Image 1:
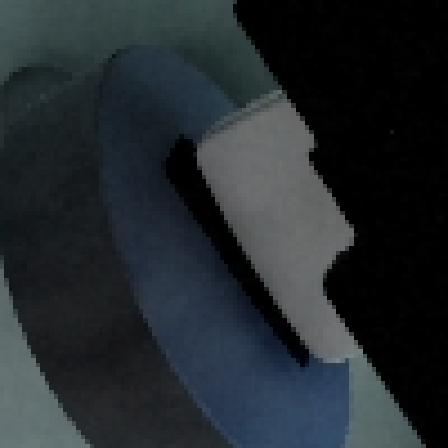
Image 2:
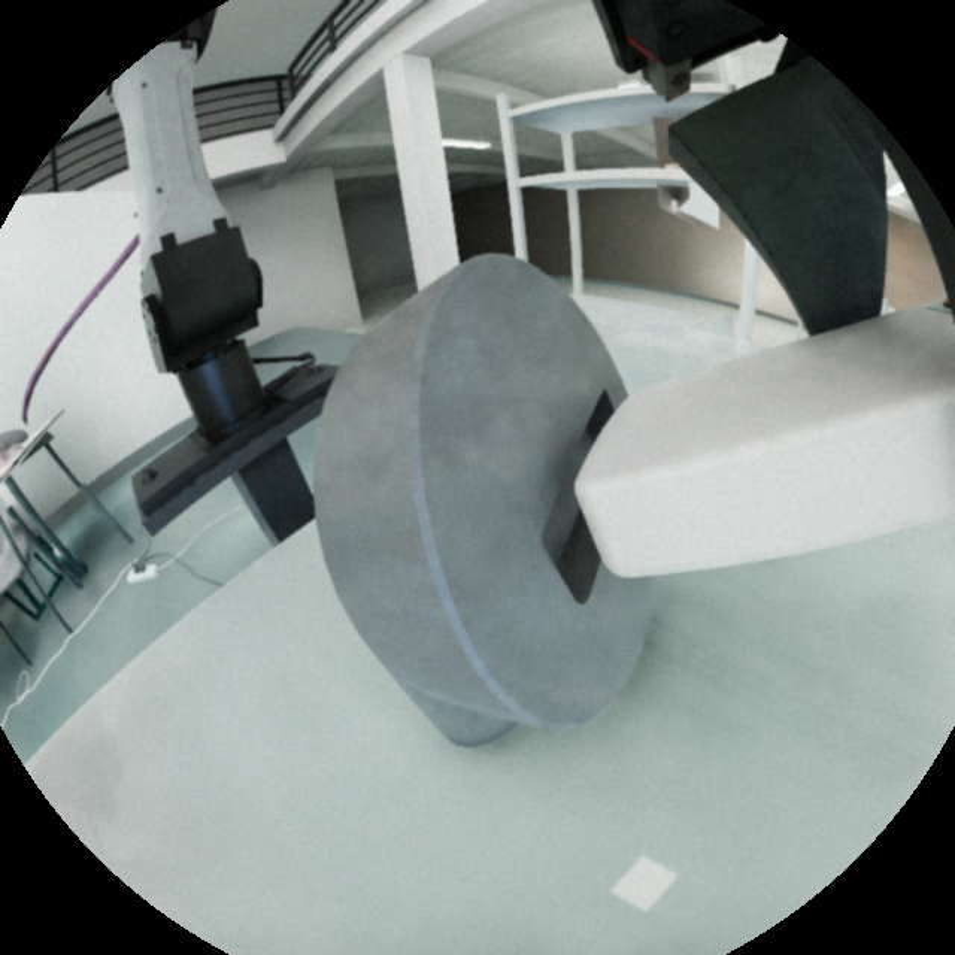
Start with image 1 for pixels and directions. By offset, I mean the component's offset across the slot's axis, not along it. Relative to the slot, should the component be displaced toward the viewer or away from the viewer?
Away from the viewer
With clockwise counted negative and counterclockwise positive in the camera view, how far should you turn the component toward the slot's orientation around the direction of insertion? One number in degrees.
+9°
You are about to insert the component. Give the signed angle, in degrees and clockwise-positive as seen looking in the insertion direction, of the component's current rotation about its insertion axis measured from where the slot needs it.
+9°
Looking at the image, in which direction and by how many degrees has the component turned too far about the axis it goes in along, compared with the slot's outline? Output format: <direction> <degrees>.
clockwise 9
